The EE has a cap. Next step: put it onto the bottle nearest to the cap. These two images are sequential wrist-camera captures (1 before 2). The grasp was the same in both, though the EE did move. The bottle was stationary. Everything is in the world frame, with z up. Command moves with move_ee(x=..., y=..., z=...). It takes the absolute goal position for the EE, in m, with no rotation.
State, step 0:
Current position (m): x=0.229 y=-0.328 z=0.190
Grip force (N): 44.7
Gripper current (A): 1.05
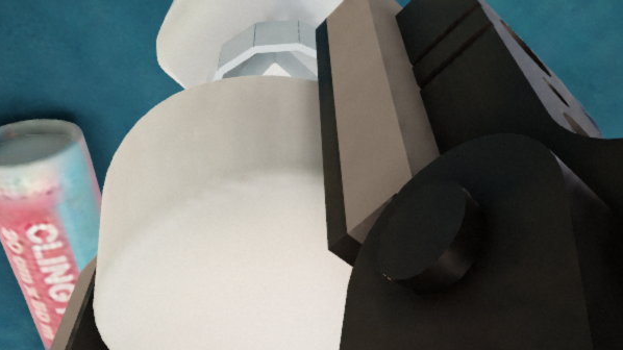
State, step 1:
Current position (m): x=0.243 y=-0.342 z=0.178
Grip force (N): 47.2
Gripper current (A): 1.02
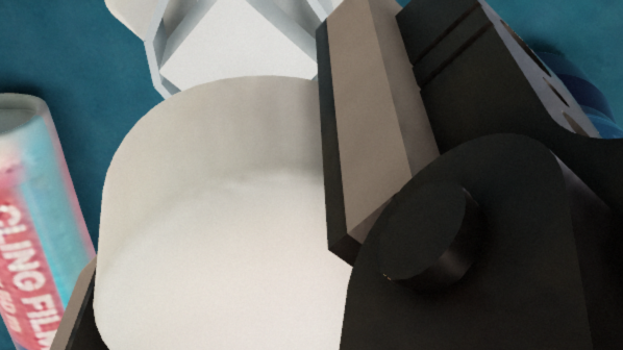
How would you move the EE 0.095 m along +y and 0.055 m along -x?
move_ee(x=0.188, y=-0.247, z=0.178)

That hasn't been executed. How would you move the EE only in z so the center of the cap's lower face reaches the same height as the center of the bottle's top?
move_ee(x=0.243, y=-0.342, z=0.133)

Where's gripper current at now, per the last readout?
1.02 A

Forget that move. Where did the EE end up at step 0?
x=0.229 y=-0.328 z=0.190
